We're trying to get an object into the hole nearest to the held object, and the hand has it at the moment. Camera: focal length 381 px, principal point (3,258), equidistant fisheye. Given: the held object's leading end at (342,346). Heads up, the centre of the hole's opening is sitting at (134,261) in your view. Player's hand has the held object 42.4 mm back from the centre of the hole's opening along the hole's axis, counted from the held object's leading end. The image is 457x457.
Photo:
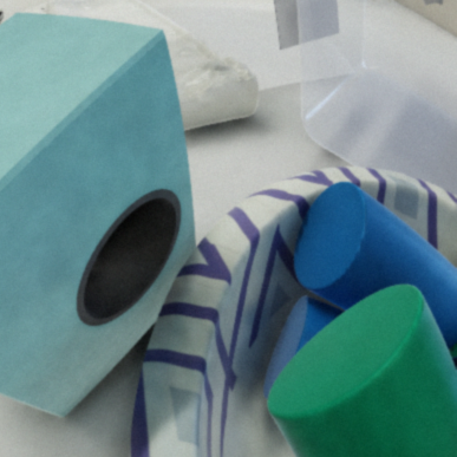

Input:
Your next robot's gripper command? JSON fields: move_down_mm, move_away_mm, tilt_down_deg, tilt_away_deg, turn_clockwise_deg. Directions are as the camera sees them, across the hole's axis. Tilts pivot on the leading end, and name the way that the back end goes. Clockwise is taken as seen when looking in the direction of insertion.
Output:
{"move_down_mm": 9.1, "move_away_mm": 12.8, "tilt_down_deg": -18, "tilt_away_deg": -16, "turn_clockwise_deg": 0}

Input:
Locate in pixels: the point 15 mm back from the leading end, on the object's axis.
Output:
(381,422)

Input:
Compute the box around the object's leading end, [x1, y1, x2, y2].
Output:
[266, 282, 421, 416]

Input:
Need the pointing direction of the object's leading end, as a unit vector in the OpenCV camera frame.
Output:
[-0.53, -0.77, 0.34]

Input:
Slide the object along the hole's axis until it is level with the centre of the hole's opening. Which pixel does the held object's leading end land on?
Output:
(134,205)

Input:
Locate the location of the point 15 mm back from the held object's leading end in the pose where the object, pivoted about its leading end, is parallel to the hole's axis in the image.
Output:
(410,405)
